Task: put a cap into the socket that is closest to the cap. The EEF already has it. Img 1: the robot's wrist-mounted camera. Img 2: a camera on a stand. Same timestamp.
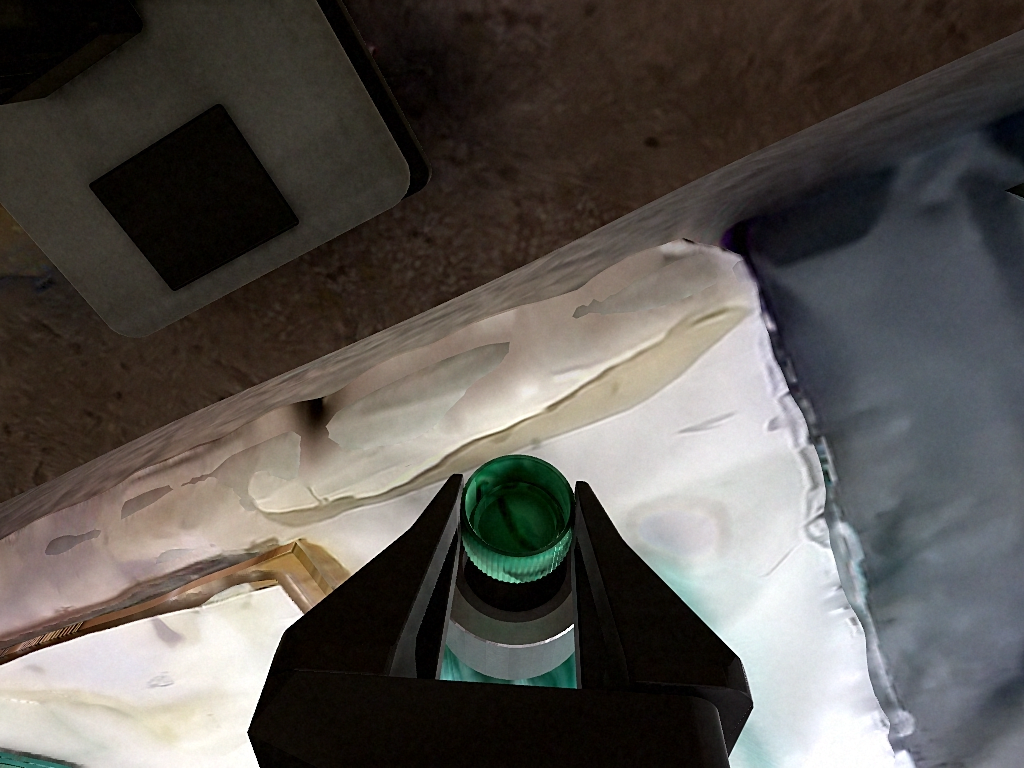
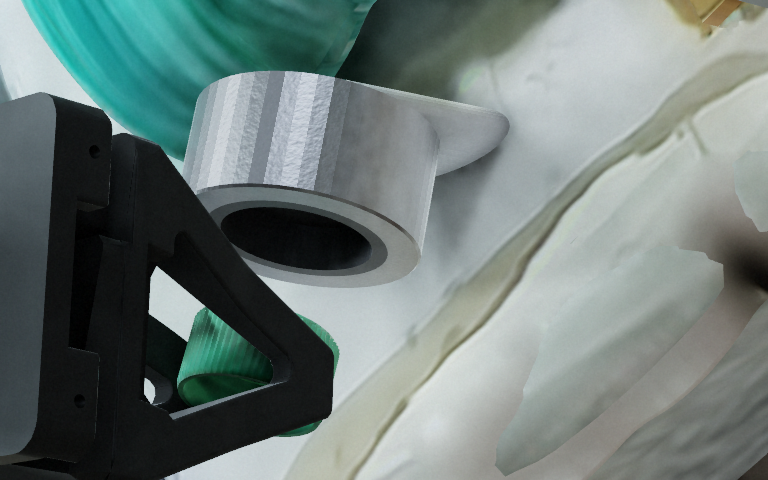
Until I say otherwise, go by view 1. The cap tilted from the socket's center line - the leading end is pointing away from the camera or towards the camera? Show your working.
Leading end at (516, 531)
10 mm back along its center line: (517, 515)
If it were straight, that would be at (517, 512)
The difference has a component of 2.7 px towards the camera
At about 3.14 px/mm, that's 2.7 / 3.14 = 0.9 mm
Its tail end leans asin(0.9 / 10) = 5° that way, so its leading end points away from the camera
=> Away

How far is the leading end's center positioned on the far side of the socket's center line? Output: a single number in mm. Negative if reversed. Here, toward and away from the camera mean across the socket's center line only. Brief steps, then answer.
View 1: leading end at (516, 531), socket at (514, 560)
View 2: leading end at (268, 333), socket at (296, 239)
Let g be the gap along the axis, d the offset away from view 1's camera, and s the offset to the right in view 1
s ≈ -0.1 mm
In view 1 it looks 8.2 mm out along the axis: 0.47 g + 0.88 d = 8.2
In view 2 it looks 20.5 mm out along the axis: 0.93 g + 0.24 d + 0.28 s = 20.5
Solving: g = 22.8 mm, d = -2.9 mm
=> -2.9
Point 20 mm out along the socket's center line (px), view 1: (517, 527)
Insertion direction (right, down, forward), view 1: [-0.03, 0.69, 0.72]
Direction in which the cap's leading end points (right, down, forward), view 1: [-0.02, 0.62, 0.78]
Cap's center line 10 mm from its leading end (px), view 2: (256, 375)
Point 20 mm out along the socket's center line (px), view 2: (279, 325)
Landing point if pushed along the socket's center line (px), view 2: (287, 234)
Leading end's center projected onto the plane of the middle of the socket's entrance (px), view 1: (513, 569)
